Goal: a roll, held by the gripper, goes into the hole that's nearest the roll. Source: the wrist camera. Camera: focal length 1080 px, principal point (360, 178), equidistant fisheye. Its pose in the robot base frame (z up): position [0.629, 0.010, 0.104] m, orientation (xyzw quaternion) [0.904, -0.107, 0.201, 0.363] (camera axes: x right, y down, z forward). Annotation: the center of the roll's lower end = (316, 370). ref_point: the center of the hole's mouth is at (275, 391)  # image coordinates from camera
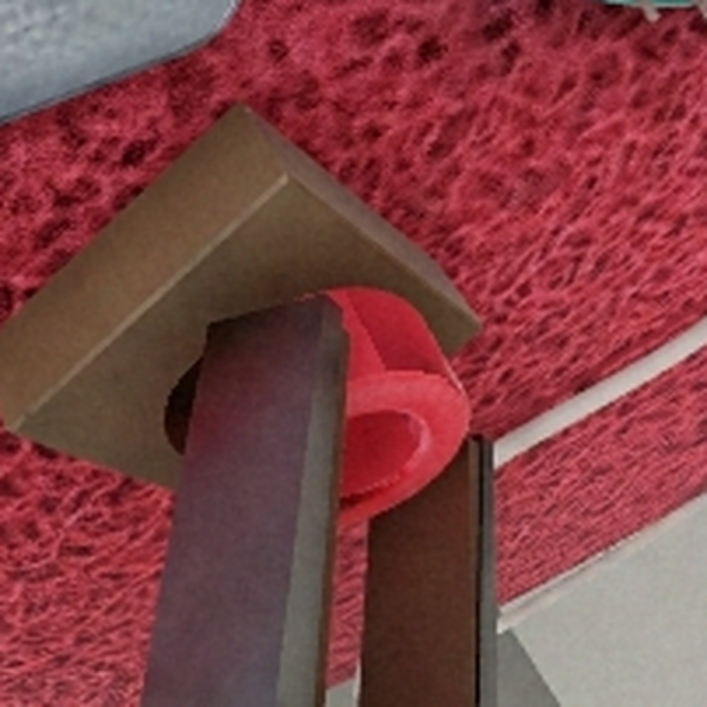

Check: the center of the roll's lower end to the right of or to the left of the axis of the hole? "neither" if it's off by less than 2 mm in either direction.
Right

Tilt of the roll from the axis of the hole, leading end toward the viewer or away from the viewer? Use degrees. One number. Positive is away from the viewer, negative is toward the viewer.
3

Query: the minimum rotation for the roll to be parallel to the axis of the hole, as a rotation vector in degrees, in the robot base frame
[2, 5, 0]

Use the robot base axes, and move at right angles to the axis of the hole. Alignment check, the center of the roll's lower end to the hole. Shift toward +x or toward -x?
-x

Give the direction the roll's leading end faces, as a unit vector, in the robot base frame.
[0.08, -0.04, -1.00]

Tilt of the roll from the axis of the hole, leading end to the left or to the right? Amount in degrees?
4 deg right

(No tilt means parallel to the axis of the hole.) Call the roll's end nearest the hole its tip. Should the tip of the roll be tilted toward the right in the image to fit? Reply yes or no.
no

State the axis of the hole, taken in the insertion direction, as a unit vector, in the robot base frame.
[0.00, 0.00, -1.00]

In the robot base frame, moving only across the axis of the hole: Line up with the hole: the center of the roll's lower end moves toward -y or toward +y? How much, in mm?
3.1 mm -y

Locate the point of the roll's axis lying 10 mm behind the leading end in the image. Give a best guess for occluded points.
(343, 427)

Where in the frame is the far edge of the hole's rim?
(306, 442)

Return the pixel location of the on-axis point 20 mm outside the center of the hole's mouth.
(339, 508)

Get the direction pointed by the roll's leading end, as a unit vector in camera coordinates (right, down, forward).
[-0.36, -0.61, 0.71]

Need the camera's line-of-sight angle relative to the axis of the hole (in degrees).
56

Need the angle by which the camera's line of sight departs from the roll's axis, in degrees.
53

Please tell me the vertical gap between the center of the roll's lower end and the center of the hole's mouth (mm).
1.5

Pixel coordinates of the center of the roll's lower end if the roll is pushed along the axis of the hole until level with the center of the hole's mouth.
(311, 362)

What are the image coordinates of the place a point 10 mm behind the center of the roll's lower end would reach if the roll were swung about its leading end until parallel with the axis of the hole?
(349, 426)

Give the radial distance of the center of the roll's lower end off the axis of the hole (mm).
6.4
